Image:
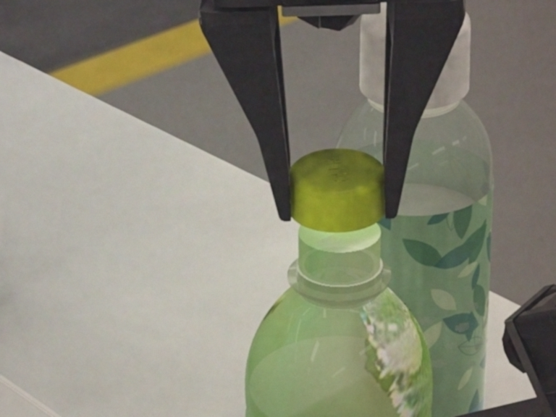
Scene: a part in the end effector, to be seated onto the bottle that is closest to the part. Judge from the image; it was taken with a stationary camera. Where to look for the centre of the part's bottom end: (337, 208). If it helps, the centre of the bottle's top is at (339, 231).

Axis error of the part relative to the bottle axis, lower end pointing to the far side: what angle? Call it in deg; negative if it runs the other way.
0
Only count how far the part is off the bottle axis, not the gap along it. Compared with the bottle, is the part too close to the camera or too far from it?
Too far
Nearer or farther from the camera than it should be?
farther
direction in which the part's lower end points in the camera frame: [0.03, 0.87, 0.49]
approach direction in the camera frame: [0.02, 0.87, 0.49]
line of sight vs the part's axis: 61°
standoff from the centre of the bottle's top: 7.2 mm
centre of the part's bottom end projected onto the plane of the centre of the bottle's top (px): (337, 228)
